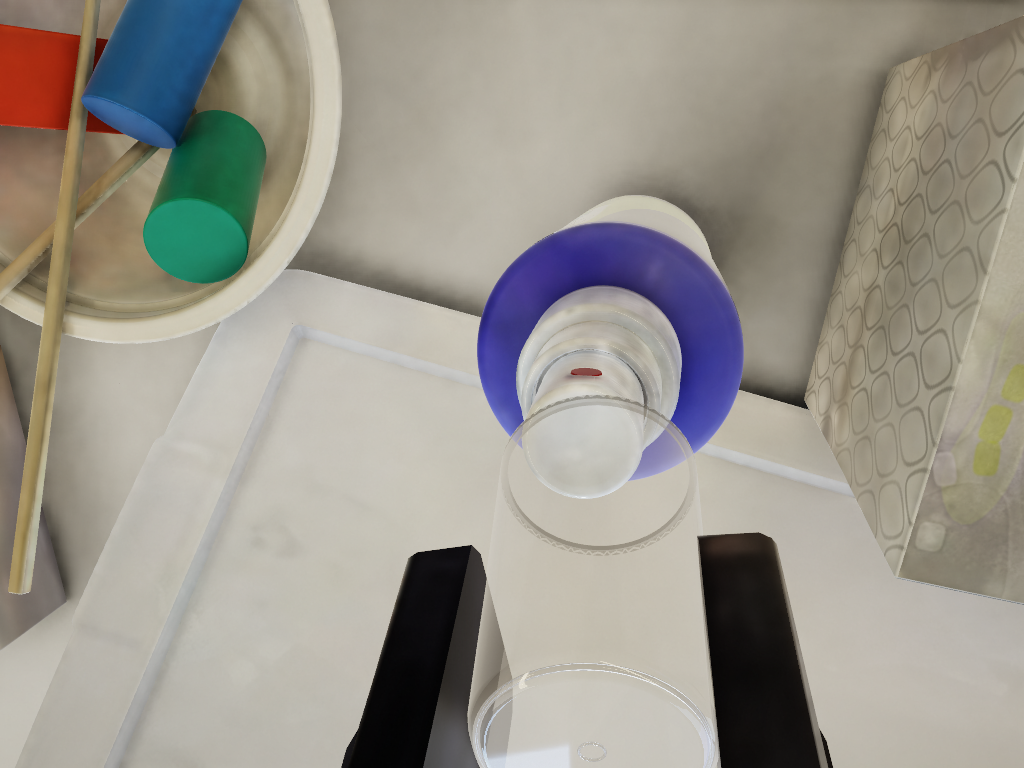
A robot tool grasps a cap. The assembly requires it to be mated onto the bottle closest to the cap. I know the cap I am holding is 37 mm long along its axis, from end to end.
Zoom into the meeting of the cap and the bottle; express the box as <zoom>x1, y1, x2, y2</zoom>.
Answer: <zoom>350, 158, 960, 768</zoom>
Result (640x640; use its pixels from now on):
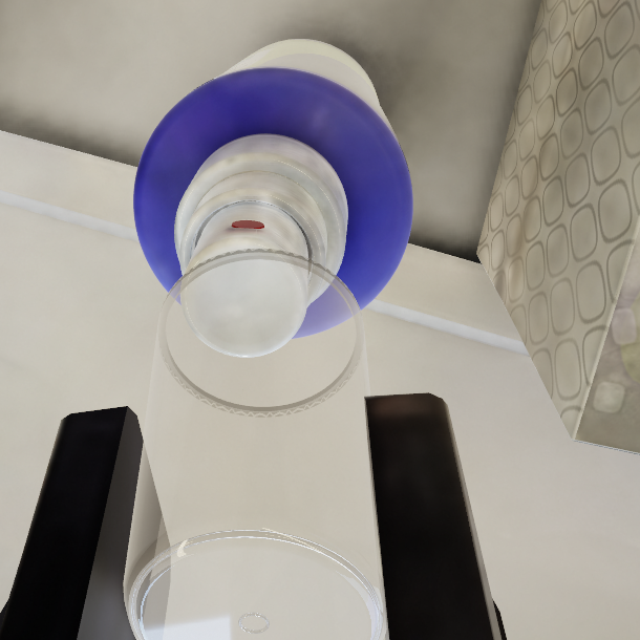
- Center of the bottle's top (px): (242, 300)
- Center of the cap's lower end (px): (259, 335)
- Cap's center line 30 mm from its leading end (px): (255, 551)
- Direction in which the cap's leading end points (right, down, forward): [0.10, -0.52, 0.85]
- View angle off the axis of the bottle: 19 deg
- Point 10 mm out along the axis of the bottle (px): (233, 326)
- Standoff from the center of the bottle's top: 12 mm
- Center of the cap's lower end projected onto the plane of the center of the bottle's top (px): (267, 302)

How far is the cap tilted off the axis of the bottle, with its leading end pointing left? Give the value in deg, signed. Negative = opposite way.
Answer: 8

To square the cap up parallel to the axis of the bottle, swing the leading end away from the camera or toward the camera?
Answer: Away

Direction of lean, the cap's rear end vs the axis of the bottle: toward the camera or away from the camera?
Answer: Away
